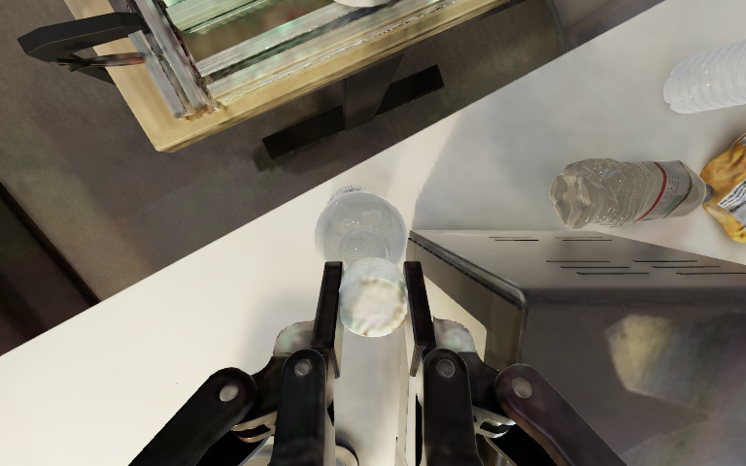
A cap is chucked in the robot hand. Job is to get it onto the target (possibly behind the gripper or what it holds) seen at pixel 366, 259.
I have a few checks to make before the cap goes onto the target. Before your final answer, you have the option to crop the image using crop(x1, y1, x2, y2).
crop(290, 200, 420, 330)
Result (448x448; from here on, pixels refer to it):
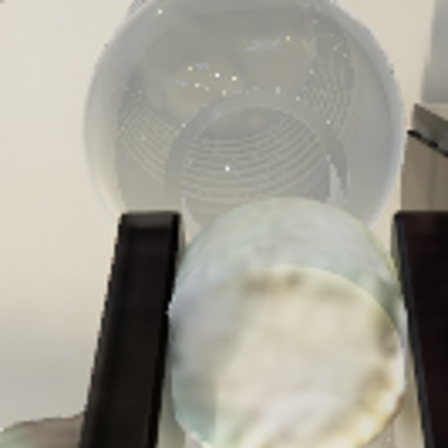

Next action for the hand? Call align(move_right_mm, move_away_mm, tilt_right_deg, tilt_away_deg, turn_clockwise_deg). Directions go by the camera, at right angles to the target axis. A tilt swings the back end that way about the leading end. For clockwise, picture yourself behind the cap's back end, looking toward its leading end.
align(0.5, -2.0, 6, -5, 0)
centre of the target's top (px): (263, 204)
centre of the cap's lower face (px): (285, 304)
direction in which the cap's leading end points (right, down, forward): [-0.01, -0.30, 0.95]
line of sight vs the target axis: 17°
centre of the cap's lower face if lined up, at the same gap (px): (285, 288)
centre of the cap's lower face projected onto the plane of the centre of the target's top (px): (263, 217)
